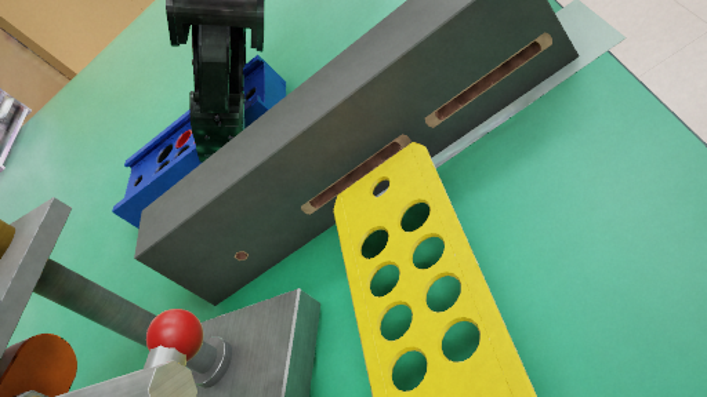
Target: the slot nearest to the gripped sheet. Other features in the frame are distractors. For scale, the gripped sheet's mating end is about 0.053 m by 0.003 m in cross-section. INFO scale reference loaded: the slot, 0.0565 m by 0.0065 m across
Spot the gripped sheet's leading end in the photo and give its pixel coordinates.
(375, 170)

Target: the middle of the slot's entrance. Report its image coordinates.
(354, 175)

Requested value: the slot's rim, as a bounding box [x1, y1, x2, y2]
[307, 140, 403, 209]

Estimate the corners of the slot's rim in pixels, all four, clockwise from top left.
(307, 202), (395, 140), (403, 147), (316, 209)

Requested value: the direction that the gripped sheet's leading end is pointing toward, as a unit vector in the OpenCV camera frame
[-0.16, -0.63, 0.76]

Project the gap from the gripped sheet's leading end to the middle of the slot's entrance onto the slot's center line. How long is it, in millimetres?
16.4 mm

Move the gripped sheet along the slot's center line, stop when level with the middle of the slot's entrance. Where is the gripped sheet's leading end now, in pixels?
(369, 149)

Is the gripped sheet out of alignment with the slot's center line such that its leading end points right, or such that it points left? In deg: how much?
Left, 1 degree

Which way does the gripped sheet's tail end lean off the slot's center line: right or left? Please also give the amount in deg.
Right, 1 degree

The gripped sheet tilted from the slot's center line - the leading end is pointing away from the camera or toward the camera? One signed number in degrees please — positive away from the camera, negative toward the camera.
1

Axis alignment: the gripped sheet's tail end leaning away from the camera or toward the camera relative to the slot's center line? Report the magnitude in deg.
Toward, 1 degree

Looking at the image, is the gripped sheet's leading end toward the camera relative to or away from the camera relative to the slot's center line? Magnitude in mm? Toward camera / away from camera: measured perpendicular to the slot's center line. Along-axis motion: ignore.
Toward, 13.5 mm

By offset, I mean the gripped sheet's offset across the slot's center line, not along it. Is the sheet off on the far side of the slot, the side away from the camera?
No

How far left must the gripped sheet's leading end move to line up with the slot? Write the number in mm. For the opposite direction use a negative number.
10.7

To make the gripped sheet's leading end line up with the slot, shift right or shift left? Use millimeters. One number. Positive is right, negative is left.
-10.7
